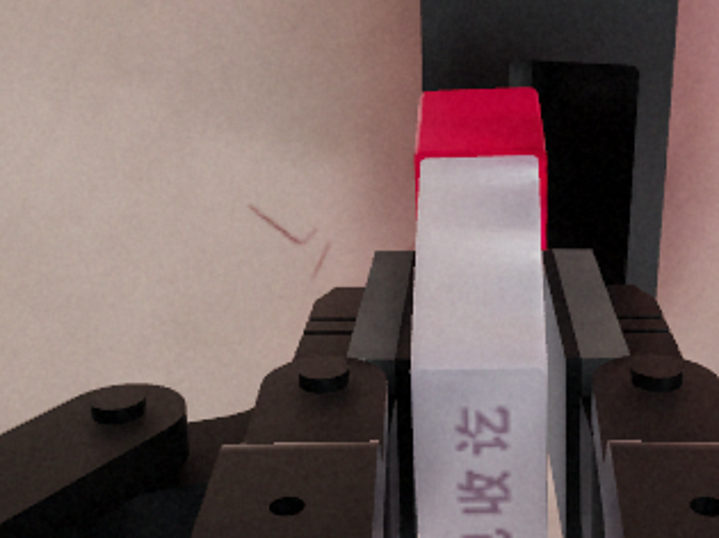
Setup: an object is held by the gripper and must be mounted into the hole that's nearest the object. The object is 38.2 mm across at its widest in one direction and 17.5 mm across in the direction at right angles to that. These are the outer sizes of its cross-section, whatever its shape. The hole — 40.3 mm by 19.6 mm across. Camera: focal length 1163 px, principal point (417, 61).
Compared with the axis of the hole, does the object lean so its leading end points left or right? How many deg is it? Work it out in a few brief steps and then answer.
Leading end at (480, 201)
50 mm back along its center line: (484, 412)
If it were straight, that would be at (409, 413)
The difference has a component of 71.9 px right
At about 8.8 px/mm, that's 71.9 / 8.8 = 8.2 mm
Its back end leans asin(8.2 / 50) = 9° that way, so its leading end points left
Answer: left, 9°
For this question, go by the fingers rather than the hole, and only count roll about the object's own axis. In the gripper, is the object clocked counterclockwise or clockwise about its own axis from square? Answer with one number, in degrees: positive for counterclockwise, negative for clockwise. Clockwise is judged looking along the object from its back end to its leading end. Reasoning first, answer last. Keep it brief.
Across its leading end, its midline runs from (424, 202) to (538, 200)
Square in the fingers, that would run from (424, 201) to (538, 201)
So it's rolled about 1° counterclockwise
Answer: 1
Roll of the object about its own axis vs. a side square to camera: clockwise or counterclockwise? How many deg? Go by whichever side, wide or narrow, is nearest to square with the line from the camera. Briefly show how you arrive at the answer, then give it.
Across its leading end, its midline runs from (424, 202) to (538, 200)
Square to the camera, that would run from (424, 201) to (538, 200)
So it's rolled about 0°
Answer: 0°
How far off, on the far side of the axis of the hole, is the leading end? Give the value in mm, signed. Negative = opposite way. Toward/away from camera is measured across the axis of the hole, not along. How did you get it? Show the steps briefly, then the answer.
Leading end at (480, 201), hole at (569, 178)
Gap along the axis ≈ 8.8 mm
Pushed straight in, it lands at (490, 174)
Its miss has a component of 17.2 px to the far side
Scale that way ≈ 5.5 px/mm
Offset = 17.2 / 5.5 = 3.1 mm
Answer: 3.1
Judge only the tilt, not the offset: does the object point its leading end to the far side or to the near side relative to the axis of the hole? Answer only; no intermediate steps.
far side
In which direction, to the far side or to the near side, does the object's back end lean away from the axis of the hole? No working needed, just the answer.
near side
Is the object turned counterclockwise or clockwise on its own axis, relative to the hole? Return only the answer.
counterclockwise
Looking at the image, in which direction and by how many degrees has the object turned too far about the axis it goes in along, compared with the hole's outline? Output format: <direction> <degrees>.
counterclockwise 2
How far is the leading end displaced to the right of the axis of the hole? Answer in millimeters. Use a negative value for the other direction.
-12.3
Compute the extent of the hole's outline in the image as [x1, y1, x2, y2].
[505, 57, 639, 293]
